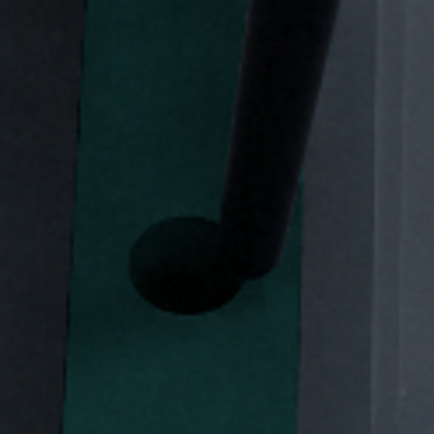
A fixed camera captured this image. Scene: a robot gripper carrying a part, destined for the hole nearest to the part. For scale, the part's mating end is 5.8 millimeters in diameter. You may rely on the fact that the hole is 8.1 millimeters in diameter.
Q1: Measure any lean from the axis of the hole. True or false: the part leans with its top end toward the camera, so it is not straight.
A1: True

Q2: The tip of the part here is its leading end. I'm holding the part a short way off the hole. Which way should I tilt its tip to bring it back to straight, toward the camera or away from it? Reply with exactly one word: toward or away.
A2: toward

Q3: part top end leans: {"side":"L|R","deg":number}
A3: {"side":"R","deg":5}

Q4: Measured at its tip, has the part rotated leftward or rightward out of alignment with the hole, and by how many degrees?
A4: Leftward, 5°

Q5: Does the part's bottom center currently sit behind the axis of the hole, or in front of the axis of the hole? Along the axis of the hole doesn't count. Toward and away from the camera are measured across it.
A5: in front

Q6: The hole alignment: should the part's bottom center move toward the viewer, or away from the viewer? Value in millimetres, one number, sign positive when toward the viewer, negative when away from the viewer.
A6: -2

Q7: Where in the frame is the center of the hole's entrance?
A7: (188, 265)

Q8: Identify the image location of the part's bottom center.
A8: (246, 264)

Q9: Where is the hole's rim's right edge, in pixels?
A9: (248, 266)

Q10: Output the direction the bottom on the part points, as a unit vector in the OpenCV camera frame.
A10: [-0.11, 0.56, 0.82]

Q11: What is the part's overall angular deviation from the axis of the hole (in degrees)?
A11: 5°

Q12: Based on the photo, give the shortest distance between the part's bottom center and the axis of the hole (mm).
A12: 4 mm
